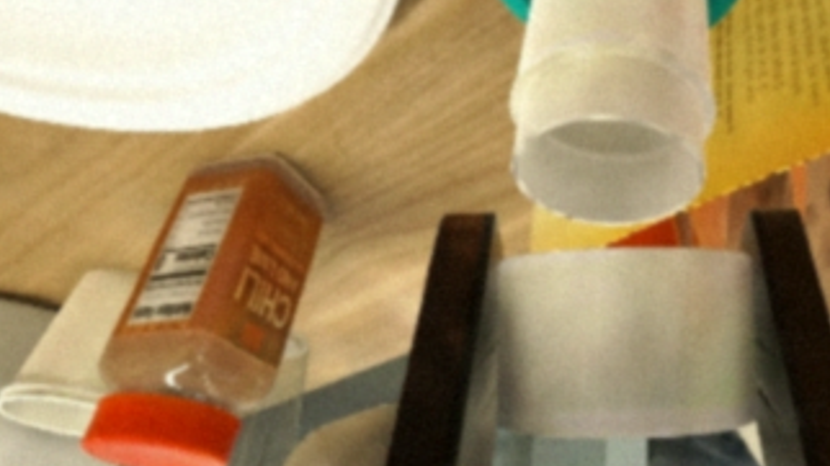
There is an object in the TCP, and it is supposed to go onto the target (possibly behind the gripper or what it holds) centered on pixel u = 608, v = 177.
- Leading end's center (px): x=625, y=260
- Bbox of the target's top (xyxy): [511, 116, 705, 226]
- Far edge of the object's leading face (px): x=620, y=270
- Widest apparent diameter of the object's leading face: 252 px
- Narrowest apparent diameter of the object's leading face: 23 px
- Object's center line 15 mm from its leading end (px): x=627, y=382
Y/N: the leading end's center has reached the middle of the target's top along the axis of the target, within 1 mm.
No
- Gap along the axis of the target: 17 mm
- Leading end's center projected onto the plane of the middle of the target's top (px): x=628, y=151
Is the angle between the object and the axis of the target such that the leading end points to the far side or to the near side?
Near side
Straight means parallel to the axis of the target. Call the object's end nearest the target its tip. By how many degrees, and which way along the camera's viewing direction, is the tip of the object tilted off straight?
22° toward the camera
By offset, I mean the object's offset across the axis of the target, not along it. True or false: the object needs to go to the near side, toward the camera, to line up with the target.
False
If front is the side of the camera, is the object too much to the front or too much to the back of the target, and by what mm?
Too much to the front, 7 mm.
